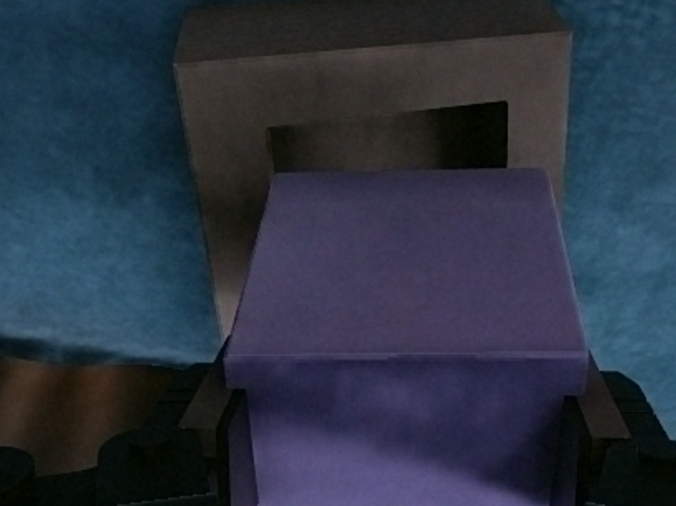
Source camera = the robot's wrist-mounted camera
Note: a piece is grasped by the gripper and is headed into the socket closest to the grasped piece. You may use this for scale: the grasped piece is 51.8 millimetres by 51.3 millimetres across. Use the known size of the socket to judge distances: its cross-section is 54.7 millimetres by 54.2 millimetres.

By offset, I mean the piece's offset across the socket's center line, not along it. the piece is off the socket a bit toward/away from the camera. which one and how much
toward, 5.9 mm
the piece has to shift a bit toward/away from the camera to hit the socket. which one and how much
away, 5.9 mm
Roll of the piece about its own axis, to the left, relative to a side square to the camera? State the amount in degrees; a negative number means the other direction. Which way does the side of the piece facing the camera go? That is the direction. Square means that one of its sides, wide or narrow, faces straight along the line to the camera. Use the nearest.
2
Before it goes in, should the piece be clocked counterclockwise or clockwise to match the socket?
counterclockwise
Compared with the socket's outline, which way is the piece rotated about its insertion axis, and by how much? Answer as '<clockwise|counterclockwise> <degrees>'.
clockwise 2
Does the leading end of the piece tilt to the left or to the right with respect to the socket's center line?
Right
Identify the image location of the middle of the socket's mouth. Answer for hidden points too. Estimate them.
[389, 219]
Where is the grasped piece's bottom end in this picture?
[407, 280]
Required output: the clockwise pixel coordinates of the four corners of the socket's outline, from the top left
[258, 123], [508, 101], [504, 303], [284, 325]
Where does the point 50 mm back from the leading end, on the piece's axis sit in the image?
[401, 475]
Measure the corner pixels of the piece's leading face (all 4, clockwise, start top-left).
[267, 165], [548, 166], [529, 381], [287, 378]
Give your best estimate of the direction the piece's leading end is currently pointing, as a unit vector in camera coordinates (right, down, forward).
[0.04, -0.53, 0.84]
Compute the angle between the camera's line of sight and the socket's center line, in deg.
32°
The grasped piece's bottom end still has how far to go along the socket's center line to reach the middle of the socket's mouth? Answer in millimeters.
33.0 mm
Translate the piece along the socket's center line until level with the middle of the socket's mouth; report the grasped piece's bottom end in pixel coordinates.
[389, 197]
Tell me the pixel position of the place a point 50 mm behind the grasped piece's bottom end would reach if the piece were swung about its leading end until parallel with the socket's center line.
[446, 469]
